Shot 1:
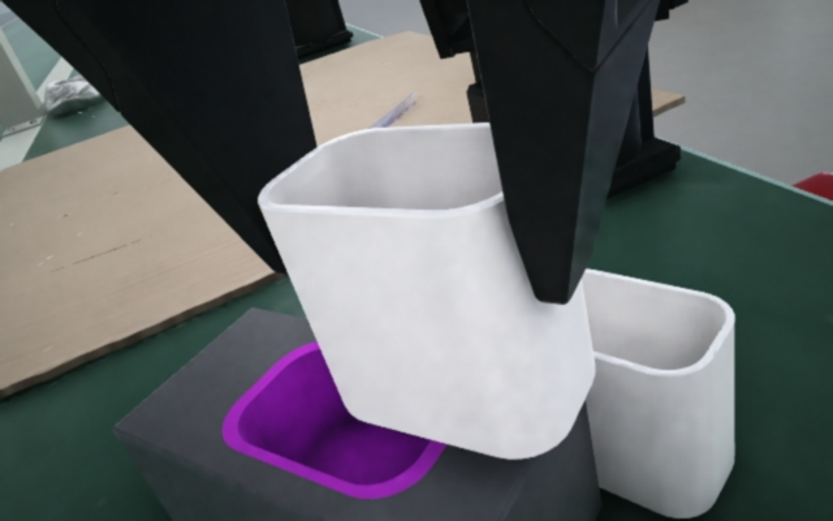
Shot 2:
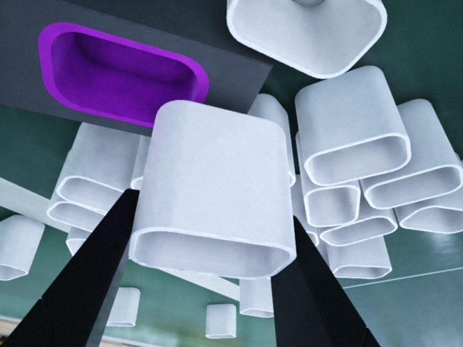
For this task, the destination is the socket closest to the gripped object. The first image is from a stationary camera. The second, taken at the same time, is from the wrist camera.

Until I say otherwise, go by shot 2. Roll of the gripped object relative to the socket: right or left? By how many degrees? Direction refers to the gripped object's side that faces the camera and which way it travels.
left, 2°
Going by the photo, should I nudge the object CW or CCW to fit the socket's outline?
Nudge it 2° CW.
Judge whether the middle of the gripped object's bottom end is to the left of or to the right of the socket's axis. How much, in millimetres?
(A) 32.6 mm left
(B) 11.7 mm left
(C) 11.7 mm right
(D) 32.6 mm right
D
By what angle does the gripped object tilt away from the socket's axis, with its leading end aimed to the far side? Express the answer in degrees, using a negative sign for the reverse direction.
0
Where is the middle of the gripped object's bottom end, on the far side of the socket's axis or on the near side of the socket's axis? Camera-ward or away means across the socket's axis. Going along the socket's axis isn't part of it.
far side
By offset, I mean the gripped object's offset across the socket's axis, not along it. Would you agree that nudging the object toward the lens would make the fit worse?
No
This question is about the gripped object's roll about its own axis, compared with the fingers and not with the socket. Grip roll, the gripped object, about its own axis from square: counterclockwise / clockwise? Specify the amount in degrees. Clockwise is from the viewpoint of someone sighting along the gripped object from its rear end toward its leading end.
clockwise, 1°
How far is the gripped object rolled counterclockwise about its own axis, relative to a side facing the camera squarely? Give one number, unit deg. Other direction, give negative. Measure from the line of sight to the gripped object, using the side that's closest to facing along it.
-13
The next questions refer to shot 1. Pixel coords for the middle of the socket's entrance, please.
[343, 406]
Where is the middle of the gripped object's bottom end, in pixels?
[464, 383]
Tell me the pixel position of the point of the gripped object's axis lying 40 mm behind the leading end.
[403, 176]
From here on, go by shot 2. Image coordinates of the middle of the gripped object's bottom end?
[218, 137]
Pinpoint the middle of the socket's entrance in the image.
[126, 85]
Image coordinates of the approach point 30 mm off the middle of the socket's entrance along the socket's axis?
[106, 155]
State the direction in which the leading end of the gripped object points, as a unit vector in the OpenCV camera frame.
[0.02, -0.82, 0.58]
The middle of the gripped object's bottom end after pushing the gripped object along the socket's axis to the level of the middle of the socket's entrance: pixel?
[219, 106]
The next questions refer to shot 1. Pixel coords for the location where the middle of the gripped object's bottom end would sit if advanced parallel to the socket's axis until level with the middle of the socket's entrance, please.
[481, 442]
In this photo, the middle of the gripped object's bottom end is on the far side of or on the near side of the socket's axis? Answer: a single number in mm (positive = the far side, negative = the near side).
-23.0
